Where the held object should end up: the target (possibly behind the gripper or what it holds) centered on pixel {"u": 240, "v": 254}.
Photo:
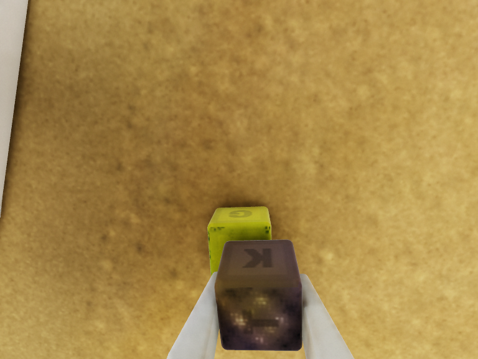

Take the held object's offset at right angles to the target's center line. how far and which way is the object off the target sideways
11 mm right
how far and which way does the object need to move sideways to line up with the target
11 mm left
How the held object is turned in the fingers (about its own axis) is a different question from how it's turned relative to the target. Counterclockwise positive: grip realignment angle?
-2.8°
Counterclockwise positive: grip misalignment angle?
+2.8°
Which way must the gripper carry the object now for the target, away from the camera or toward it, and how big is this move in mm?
Toward the camera, 5 mm.
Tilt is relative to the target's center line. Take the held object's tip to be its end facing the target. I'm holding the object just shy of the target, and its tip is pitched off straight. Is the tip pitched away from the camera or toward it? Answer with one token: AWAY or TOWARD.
TOWARD
